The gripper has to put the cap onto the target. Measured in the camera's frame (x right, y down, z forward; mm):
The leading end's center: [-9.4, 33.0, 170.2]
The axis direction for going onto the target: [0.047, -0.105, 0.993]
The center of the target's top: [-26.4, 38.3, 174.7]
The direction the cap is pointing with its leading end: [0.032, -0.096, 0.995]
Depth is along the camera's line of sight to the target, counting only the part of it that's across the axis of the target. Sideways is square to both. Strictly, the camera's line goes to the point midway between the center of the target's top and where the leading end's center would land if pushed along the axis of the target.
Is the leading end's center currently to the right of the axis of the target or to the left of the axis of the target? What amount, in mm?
right, 13.0 mm
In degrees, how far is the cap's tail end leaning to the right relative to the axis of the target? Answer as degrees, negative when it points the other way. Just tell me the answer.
0.5
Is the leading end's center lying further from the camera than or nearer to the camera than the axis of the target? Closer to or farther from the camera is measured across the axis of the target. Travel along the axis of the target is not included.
nearer
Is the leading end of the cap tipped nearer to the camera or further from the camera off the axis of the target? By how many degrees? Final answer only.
further, 0.8 degrees
